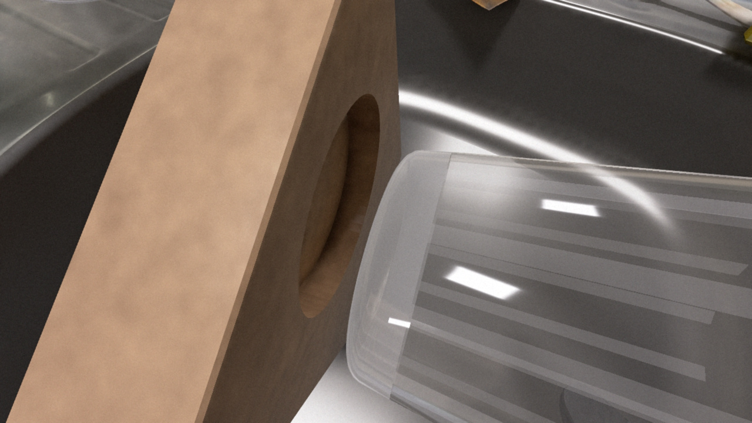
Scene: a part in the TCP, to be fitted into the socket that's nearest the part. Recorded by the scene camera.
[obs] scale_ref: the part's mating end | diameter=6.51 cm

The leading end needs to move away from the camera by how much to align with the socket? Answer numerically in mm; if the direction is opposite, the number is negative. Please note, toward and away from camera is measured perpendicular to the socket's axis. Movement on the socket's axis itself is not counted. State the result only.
3.4
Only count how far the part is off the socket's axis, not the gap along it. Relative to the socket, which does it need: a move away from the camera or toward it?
away
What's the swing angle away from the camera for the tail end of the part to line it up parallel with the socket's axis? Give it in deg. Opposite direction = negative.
4.4
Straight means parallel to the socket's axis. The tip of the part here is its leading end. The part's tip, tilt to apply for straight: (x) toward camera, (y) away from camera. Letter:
x
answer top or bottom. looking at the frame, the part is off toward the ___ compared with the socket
bottom
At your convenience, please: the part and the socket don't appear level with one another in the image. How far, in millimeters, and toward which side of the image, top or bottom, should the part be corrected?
Toward the top, 11.4 mm
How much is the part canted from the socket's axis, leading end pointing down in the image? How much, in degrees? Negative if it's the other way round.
0.9
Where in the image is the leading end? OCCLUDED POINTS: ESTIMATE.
(382, 257)
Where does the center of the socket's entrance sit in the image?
(348, 207)
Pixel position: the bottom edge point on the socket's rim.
(318, 314)
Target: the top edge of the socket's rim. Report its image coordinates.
(378, 106)
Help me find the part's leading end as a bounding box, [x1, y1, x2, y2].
[341, 152, 409, 370]
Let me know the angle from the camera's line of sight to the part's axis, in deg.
81.5°
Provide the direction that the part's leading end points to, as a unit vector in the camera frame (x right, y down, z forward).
[-0.95, -0.24, 0.21]
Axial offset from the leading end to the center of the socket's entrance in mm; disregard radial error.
14.4 mm
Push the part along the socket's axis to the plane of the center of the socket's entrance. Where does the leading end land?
(335, 243)
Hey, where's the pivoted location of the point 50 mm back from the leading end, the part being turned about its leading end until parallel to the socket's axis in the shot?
(564, 310)
